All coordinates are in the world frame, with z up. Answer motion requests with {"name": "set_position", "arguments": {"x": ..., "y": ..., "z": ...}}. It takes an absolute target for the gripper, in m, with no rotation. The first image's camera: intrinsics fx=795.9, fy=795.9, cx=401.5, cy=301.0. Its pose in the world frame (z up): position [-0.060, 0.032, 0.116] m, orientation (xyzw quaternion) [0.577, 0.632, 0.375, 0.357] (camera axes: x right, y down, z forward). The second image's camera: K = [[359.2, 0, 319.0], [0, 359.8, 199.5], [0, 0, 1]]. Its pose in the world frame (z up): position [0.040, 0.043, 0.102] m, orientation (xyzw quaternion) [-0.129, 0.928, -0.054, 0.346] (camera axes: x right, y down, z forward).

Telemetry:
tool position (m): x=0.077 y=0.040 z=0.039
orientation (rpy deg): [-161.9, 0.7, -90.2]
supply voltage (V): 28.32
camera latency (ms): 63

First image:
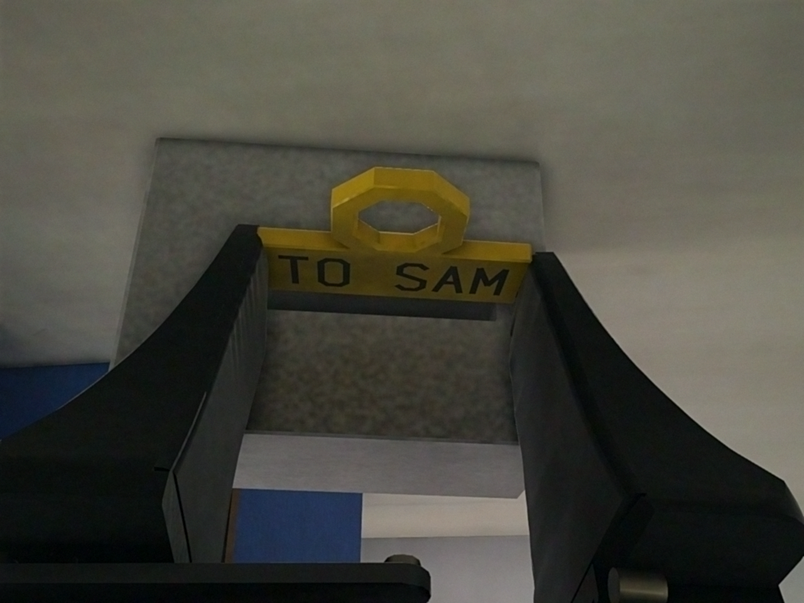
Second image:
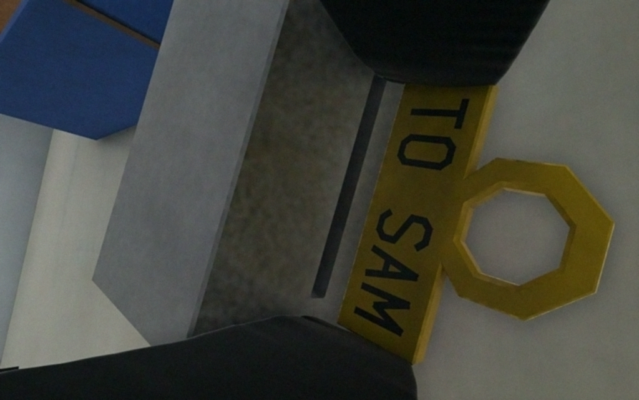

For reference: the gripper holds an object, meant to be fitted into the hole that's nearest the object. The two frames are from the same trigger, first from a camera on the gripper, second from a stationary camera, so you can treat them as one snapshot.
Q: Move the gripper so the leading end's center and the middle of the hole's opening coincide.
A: {"name": "set_position", "arguments": {"x": 0.084, "y": 0.037, "z": 0.039}}

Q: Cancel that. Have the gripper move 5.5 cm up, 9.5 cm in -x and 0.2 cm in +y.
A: {"name": "set_position", "arguments": {"x": -0.018, "y": 0.042, "z": 0.094}}
